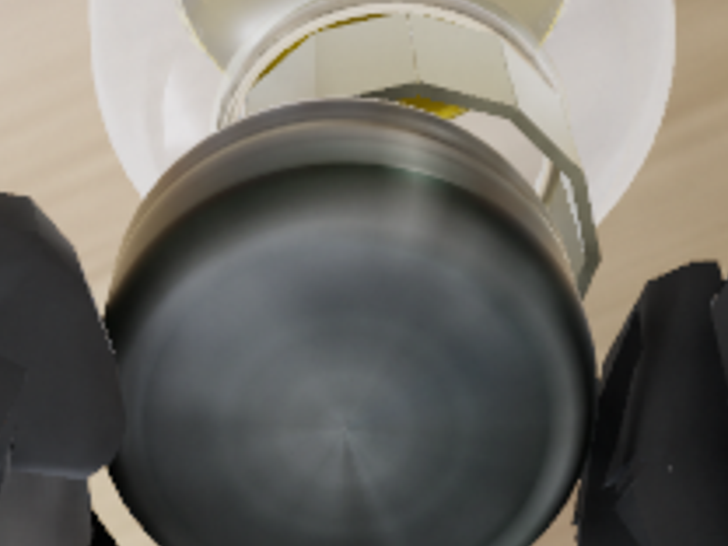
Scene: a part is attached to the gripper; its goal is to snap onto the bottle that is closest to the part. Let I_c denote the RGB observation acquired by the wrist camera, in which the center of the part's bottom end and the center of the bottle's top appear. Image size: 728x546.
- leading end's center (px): (340, 310)
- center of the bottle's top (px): (407, 255)
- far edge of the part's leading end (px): (355, 505)
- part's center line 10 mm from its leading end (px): (342, 366)
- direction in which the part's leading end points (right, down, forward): [0.02, -0.36, 0.93]
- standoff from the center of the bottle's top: 6.0 mm
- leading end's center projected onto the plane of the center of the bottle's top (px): (339, 275)

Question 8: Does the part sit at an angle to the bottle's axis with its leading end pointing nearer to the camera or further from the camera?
further

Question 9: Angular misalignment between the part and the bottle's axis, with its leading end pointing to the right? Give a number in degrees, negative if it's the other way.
0

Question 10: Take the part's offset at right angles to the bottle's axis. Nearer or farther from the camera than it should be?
farther
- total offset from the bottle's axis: 6.7 mm
